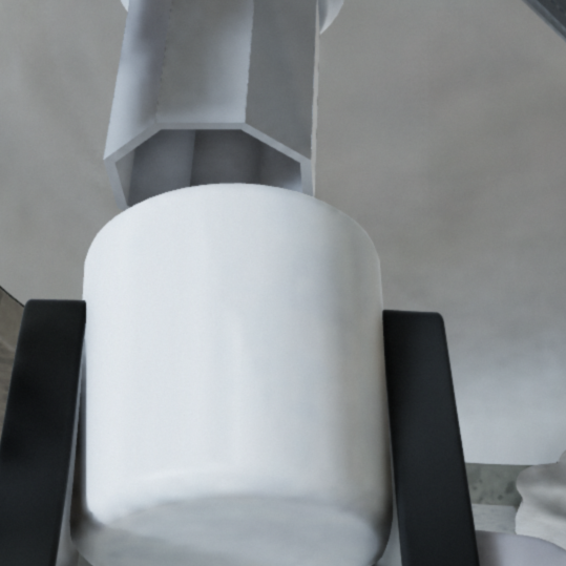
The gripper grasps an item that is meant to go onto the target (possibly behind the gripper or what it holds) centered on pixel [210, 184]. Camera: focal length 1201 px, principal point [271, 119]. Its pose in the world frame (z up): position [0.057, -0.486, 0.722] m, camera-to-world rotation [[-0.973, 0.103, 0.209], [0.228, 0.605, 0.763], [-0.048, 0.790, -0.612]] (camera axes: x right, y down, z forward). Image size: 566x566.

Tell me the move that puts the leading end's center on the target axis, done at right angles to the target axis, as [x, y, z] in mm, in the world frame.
[6.1, 7.4, 0.0]

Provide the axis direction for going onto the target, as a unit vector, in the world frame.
[0.00, 0.00, -1.00]

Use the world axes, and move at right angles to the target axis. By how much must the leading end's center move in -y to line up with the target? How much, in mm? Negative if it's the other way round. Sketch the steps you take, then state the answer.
Move right ≈ -3.6 mm, along [-0.95, 0.31, 0.00]
Move away from the camera ≈ 9.0 mm, along [0.31, 0.95, 0.00]
y: -3.6 × 0.31 + 9.0 × 0.95 = 7.4 mm
So: -7.4

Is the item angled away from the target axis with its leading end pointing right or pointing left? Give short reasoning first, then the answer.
Leading end at [232, 259]
30 mm back along its center line: [231, 509]
If it were straight, that would be at [213, 510]
The difference has a component of 18.3 px right
At about 9.74 px/mm, that's 18.3 / 9.74 = 1.9 mm
Its tail end leans asin(1.9 / 30) = 4° that way, so its leading end points left
So: Left

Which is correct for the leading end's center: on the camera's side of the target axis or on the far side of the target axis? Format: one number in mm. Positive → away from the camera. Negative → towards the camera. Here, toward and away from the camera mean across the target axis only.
-9.0

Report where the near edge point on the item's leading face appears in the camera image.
[241, 175]

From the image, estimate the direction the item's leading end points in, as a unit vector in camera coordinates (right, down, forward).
[-0.02, -0.78, 0.62]

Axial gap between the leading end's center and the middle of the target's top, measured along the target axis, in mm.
16.5 mm

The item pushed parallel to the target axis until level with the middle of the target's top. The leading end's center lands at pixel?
[241, 147]
